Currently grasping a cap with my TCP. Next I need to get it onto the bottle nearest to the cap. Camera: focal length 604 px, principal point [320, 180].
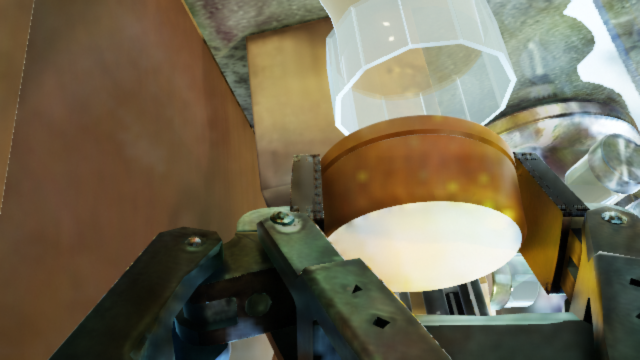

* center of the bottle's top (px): [423, 103]
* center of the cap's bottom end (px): [412, 175]
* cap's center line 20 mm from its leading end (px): [419, 239]
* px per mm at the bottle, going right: 3.9
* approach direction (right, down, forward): [-0.12, -0.86, 0.49]
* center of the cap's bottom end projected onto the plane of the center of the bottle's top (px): [403, 138]
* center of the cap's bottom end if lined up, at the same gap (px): [433, 143]
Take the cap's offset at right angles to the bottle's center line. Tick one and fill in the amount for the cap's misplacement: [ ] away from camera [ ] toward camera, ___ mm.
Away from camera, 14 mm
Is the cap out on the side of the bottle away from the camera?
Yes
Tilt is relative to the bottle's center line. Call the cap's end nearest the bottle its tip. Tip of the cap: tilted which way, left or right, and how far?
5° to the right
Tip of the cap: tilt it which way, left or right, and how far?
5° to the left
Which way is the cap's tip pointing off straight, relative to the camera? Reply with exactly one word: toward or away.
away
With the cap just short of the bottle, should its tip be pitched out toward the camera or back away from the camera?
Out toward the camera
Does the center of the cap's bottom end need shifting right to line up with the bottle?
yes
